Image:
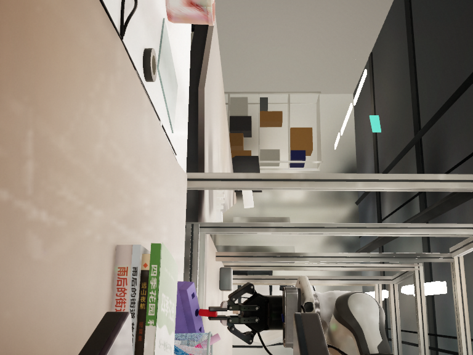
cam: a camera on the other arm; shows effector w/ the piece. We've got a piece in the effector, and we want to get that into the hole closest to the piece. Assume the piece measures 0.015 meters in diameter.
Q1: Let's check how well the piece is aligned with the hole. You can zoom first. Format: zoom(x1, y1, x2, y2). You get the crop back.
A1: zoom(140, 255, 240, 355)
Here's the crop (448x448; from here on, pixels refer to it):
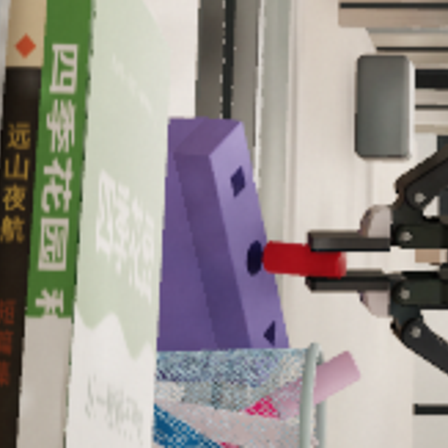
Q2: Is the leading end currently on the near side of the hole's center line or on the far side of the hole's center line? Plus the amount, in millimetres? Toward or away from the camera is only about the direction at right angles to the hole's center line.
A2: Can't tell exactly from this view: somewhere between 8 mm to the near side and 4 mm to the far side. A closer look or another angle would help.
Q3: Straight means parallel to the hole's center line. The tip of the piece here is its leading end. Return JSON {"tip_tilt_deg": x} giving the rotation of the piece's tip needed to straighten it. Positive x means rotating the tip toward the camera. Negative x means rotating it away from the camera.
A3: {"tip_tilt_deg": -7}
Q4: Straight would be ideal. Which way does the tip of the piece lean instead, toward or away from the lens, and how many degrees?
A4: Toward the lens, 7°
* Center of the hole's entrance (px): (254, 258)
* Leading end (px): (267, 256)
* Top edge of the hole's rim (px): (257, 240)
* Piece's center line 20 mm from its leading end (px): (305, 260)
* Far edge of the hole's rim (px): (263, 259)
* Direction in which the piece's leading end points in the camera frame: [-0.95, 0.00, 0.32]
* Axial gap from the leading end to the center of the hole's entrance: 6 mm
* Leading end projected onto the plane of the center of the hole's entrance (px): (257, 255)
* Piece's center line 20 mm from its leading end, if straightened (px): (302, 261)
